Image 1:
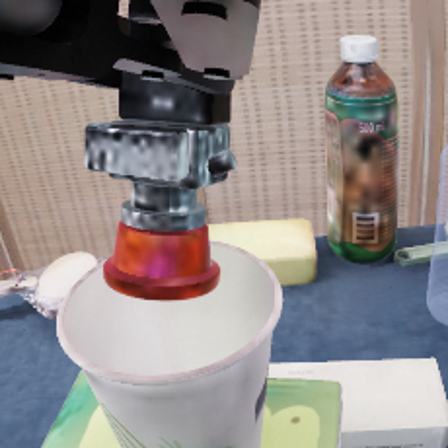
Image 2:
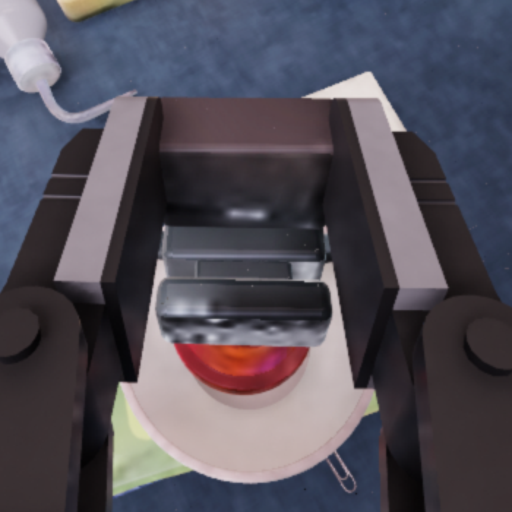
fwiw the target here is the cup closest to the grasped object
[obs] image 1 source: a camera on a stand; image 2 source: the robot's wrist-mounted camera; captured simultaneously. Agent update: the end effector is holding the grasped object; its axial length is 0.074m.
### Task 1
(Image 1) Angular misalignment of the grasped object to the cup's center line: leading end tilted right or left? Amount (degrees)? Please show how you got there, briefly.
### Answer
Leading end at (161, 281)
50 mm back along its center line: (166, 122)
If it were straight, that would be at (129, 135)
The difference has a component of 39.9 px right
At about 3.54 px/mm, that's 39.9 / 3.54 = 11.3 mm
Its back end leans asin(11.3 / 50) = 13° that way, so its leading end points left
Answer: Left, 13°
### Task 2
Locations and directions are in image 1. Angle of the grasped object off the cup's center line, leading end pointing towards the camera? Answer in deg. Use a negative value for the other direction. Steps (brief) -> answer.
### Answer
If it were straight, the grasped object would be seen about 56° from end-on
It's seen about 70° from end-on
Its back end leans 70 - 56 = 14° away from the camera, so its leading end points towards the camera
Answer: +14
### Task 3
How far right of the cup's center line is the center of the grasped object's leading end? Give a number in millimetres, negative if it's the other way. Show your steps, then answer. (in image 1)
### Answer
Leading end at (161, 281), cup at (167, 300)
Gap along the axis ≈ 7.0 mm
Pushed straight in, it lands at (165, 299)
Its miss has a component of 2.1 px left
Scale that way ≈ 3.09 px/mm
Offset = 2.1 / 3.09 = 0.7 mm
Answer: -0.7
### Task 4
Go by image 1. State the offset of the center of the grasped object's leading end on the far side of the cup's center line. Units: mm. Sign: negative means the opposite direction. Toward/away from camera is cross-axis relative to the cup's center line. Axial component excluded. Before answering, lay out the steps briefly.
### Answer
Leading end at (161, 281), cup at (167, 300)
Gap along the axis ≈ 7.0 mm
Pushed straight in, it lands at (165, 299)
Its miss has a component of 1.5 px away from the camera
Scale that way ≈ 1.82 px/mm
Offset = 1.5 / 1.82 = 0.8 mm
Answer: +0.8
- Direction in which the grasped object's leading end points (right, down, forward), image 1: [-0.02, 0.89, 0.45]
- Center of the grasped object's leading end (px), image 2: (241, 322)
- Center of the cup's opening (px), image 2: (246, 325)
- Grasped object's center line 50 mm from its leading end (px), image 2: (243, 218)
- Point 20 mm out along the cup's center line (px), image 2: (244, 320)
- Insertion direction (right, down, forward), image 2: [0.07, 0.40, 0.92]
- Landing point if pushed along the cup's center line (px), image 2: (242, 324)
